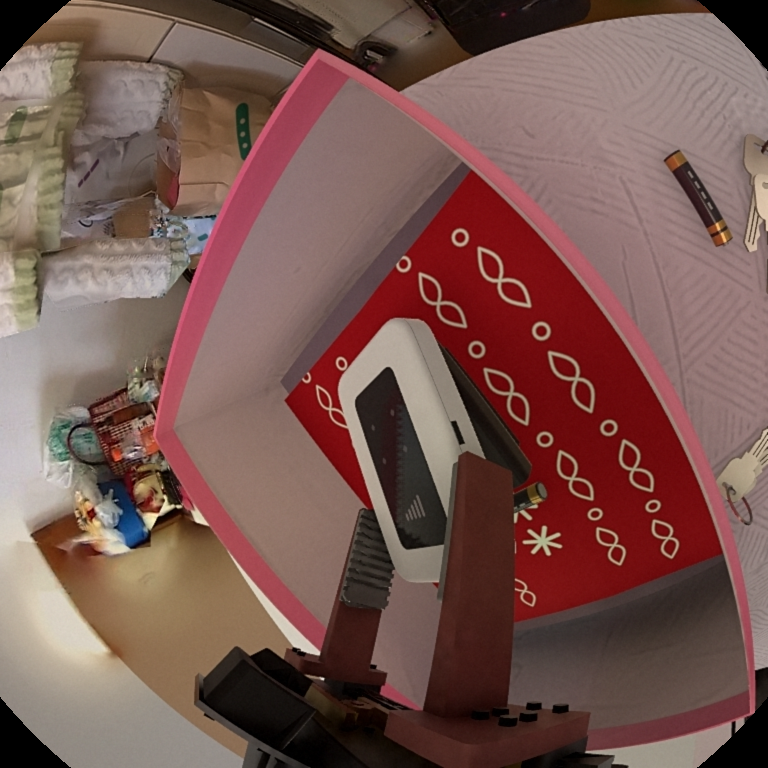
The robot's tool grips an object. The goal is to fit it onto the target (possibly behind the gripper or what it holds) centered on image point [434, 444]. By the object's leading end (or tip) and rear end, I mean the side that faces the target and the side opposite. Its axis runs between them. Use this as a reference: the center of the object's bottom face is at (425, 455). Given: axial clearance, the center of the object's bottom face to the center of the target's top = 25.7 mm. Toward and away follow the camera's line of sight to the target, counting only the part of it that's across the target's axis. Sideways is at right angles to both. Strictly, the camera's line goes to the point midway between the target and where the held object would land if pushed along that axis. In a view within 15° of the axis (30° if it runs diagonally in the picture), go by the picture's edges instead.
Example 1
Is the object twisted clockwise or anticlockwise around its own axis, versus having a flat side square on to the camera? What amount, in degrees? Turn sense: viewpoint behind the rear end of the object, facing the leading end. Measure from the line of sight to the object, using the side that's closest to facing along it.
8° anticlockwise
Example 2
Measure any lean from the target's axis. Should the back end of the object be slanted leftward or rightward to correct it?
It should be slanted rightward.
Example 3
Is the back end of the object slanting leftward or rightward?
It slants leftward.
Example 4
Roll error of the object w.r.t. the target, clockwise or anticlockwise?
clockwise
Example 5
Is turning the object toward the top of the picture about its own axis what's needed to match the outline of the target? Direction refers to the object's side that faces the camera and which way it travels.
yes
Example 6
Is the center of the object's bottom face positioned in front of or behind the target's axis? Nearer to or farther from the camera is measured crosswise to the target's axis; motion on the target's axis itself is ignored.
in front
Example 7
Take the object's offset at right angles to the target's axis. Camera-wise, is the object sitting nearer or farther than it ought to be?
nearer
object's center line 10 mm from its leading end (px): (406, 460)
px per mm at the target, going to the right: 2.1
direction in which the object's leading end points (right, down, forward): [0.81, -0.07, 0.58]
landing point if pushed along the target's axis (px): (448, 428)
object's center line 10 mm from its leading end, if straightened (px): (414, 468)
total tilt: 26°
